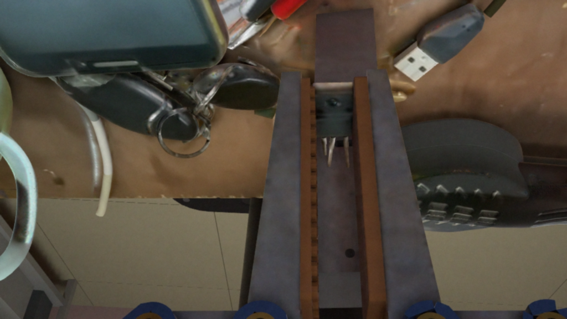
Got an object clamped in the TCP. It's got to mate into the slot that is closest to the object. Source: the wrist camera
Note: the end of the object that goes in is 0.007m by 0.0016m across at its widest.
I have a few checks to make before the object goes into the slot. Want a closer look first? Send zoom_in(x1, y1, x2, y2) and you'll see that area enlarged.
zoom_in(250, 80, 400, 230)
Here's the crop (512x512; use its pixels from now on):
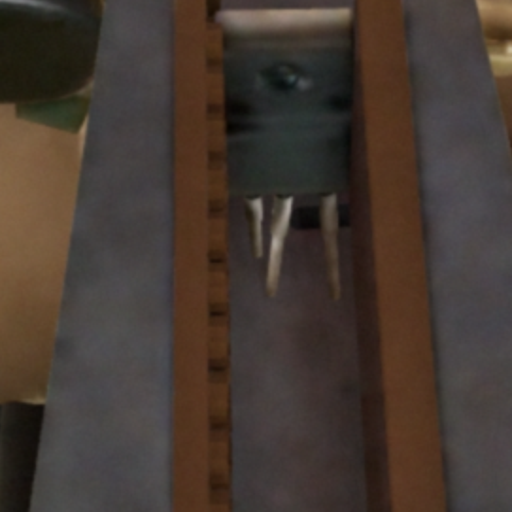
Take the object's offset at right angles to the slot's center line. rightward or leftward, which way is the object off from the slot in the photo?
leftward
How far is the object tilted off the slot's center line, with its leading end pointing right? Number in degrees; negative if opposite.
-1.4
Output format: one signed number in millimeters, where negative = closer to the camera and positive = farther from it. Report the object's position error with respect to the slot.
-9.2
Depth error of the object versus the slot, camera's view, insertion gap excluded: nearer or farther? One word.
nearer
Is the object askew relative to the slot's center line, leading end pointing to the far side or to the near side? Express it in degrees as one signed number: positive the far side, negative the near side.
+2.0
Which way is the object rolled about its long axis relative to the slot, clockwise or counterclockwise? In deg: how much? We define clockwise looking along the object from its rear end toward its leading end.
1.1° clockwise
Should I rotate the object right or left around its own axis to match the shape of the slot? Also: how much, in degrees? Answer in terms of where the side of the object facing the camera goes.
1.1° right
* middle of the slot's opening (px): x=334, y=216
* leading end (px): x=303, y=296
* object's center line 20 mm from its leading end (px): x=283, y=139
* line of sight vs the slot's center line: 39.1°
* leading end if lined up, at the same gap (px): x=332, y=202
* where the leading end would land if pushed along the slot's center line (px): x=305, y=309
